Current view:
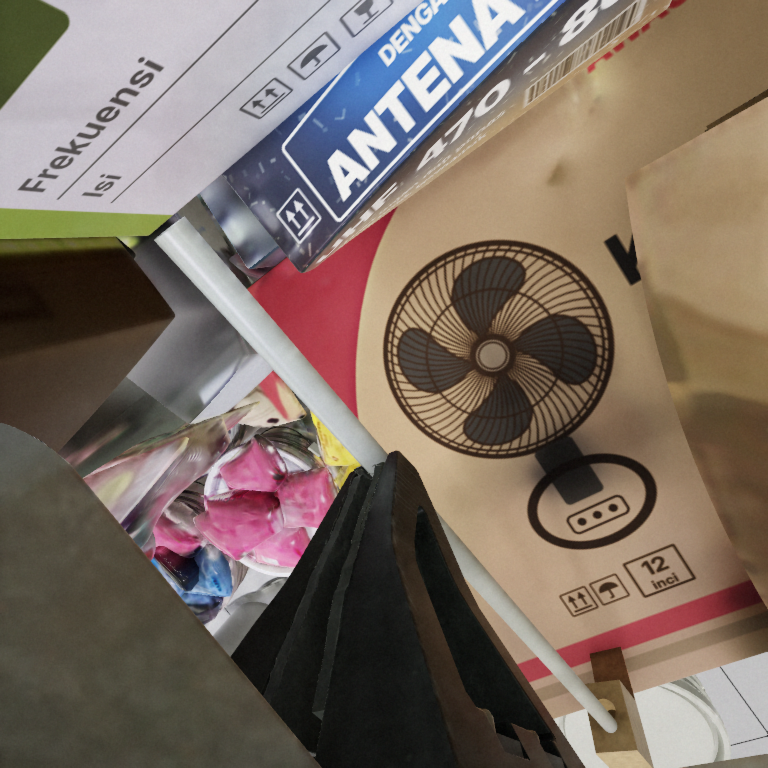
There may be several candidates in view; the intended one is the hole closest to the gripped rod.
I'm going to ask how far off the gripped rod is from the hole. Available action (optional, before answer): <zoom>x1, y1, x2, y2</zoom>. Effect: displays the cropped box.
<zoom>550, 668, 650, 768</zoom>
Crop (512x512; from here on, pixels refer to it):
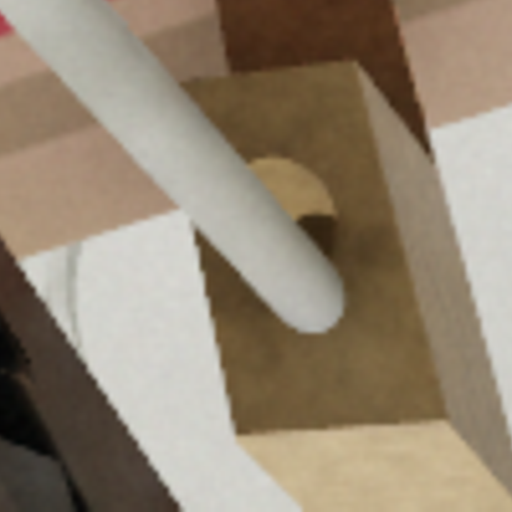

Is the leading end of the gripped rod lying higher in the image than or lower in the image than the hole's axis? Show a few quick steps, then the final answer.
Leading end at (305, 289), hole at (280, 217)
Gap along the axis ≈ 1.4 mm
Pushed straight in, it lands at (309, 294)
Its miss has a component of 82.3 px toward the bottom of the picture
Scale that way ≈ 11.89 px/mm
Offset = 82.3 / 11.89 = 6.9 mm
Answer: Lower

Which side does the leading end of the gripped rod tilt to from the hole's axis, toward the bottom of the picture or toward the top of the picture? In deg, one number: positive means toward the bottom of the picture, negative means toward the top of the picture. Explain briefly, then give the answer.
Leading end at (305, 289)
50 mm back along its center line: (148, 112)
If it were straight, that would be at (126, 84)
The difference has a component of 31.6 px toward the bottom of the picture
At about 12.65 px/mm, that's 31.6 / 12.65 = 2.5 mm
Its back end leans asin(2.5 / 50) = 3° that way, so its leading end points toward the top of the picture
Answer: -3

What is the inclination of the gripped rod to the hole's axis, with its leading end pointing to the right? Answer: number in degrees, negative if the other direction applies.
-1

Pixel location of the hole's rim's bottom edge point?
(302, 277)

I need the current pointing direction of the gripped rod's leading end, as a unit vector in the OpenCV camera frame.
[0.52, 0.68, 0.51]
